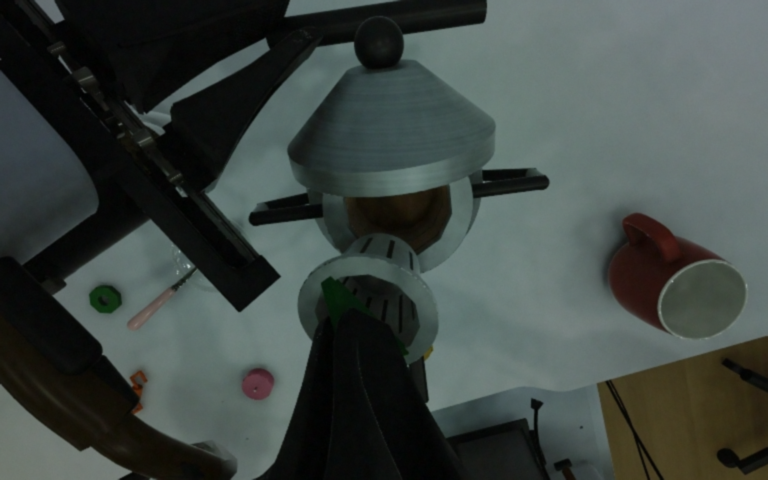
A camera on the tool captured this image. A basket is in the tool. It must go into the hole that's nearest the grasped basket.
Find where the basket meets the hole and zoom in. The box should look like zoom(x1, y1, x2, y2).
zoom(250, 80, 650, 480)
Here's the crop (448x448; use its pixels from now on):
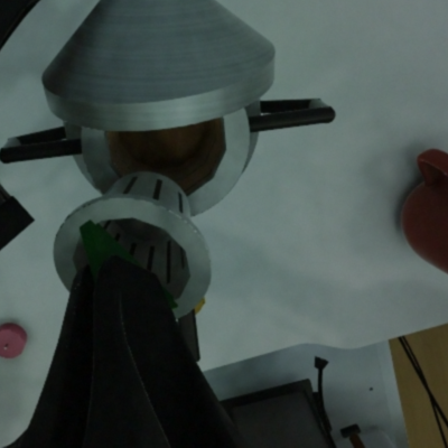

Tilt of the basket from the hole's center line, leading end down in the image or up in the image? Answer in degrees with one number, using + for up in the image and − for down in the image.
14

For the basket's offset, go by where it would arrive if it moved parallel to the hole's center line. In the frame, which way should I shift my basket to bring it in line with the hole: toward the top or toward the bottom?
top

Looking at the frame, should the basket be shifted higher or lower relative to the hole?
Higher

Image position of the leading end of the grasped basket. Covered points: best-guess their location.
[147, 208]

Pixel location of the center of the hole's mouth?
[165, 141]

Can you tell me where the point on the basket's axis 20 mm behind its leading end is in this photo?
[139, 237]

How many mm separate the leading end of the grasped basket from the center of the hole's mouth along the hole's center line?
Hard to tell from nearly end-on: about 0 to 16 mm. A side view would settle it.

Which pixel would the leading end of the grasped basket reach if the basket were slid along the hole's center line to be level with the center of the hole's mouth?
[147, 204]

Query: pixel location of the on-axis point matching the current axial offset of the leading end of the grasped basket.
[165, 143]

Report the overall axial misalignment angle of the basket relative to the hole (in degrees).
16
